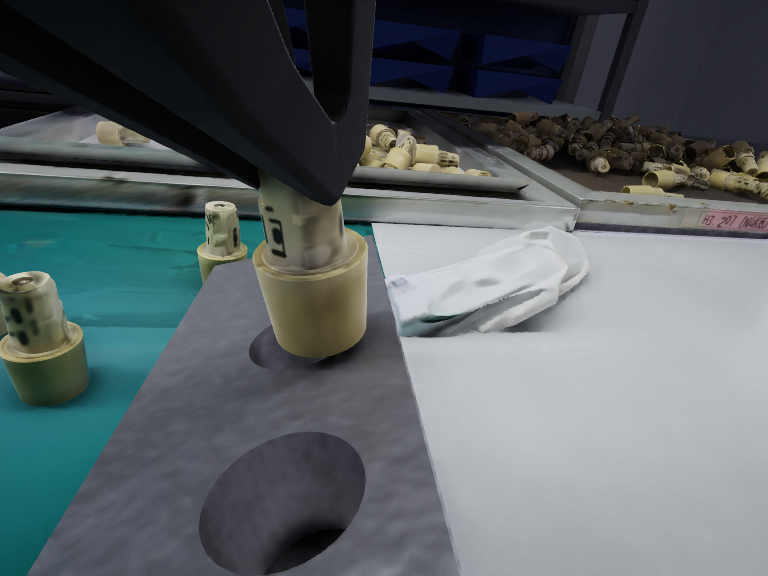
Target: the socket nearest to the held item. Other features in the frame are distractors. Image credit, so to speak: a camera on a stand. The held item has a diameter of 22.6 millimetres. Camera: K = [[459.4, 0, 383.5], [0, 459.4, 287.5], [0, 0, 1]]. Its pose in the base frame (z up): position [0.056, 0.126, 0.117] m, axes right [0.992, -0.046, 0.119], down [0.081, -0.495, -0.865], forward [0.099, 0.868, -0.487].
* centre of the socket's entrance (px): (301, 337)
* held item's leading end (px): (321, 327)
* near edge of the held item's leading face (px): (329, 357)
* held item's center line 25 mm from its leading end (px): (307, 223)
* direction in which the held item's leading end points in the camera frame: [0.03, 0.84, 0.55]
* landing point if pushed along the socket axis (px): (325, 343)
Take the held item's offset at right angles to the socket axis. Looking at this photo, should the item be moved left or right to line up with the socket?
It should be moved left.
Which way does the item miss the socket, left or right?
right
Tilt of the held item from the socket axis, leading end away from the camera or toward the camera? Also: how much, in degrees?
away, 9°
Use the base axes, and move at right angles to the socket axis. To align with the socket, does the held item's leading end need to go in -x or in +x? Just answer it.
-x
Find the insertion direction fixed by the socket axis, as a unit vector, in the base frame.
[0.28, -0.08, -0.96]
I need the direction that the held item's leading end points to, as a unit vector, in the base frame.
[0.15, 0.06, -0.99]
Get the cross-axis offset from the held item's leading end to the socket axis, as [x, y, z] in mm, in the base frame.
[-5.8, 4.4, -2.0]
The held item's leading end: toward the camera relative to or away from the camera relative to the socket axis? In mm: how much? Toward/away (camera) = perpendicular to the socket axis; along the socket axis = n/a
toward, 6 mm
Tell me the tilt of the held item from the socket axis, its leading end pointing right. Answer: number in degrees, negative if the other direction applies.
-5
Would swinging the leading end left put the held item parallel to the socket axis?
no
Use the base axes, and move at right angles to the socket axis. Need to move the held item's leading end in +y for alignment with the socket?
yes
